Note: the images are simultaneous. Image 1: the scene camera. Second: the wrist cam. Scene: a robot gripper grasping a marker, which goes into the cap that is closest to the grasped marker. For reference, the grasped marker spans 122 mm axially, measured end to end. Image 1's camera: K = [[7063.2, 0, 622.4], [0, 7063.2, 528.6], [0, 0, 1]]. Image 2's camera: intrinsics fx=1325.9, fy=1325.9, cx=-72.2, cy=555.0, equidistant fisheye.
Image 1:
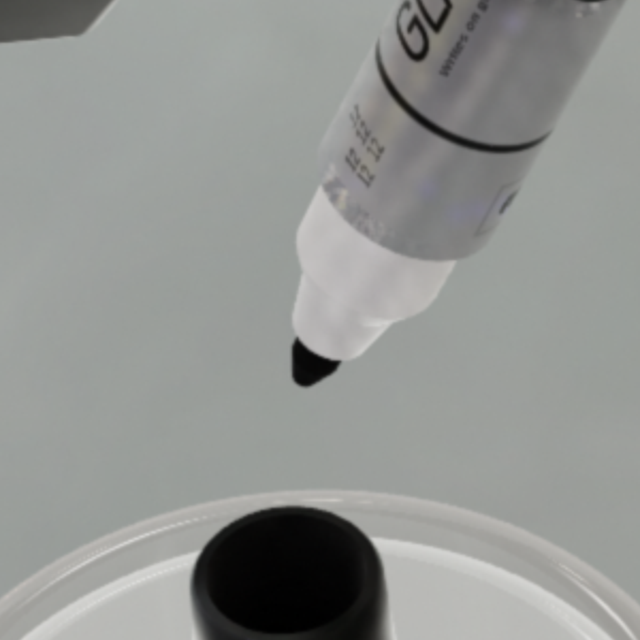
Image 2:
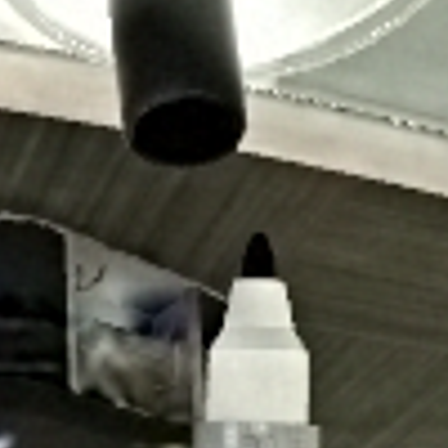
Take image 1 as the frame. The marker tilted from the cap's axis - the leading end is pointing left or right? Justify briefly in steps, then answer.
Leading end at [301, 381]
30 mm back along its center line: [434, 138]
If it were straight, that would be at [272, 118]
The difference has a component of 159.2 px right
At about 12.63 px/mm, that's 159.2 / 12.63 = 12.6 mm
Its rear end leans asin(12.6 / 30) = 25° that way, so its leading end points left
Answer: left

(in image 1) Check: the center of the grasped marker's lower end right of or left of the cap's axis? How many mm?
right, 3.0 mm

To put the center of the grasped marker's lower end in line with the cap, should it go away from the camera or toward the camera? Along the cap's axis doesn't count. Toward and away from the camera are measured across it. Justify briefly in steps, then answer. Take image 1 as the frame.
Image 1: leading end at [301, 381], cap at [286, 574]
Image 2: leading end at [258, 232], cap at [185, 132]
Let g be the gap along the axis, d the offset away from image 1's camera, and s the offset to the right in image 1
s ≈ 3.0 mm
In image 1 it looks 15.6 mm out along the axis: 0.68 g + 0.74 d = 15.6
In image 2 it looks 8.0 mm across the axis (right is positive): 0.99 d - 0.11 s = 8.0
Solving: g = 13.8 mm, d = 8.4 mm
Answer: toward
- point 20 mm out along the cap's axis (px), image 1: [267, 407]
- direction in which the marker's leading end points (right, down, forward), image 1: [-0.38, 0.63, 0.68]
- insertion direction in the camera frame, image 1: [0.04, 0.68, 0.73]
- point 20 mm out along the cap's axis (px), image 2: [198, 260]
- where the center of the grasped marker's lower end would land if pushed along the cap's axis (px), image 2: [247, 146]
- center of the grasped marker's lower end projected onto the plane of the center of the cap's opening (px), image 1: [313, 496]

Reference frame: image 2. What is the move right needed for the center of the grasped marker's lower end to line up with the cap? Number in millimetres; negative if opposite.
-7.9

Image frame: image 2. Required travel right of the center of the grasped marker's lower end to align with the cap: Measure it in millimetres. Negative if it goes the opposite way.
-7.9
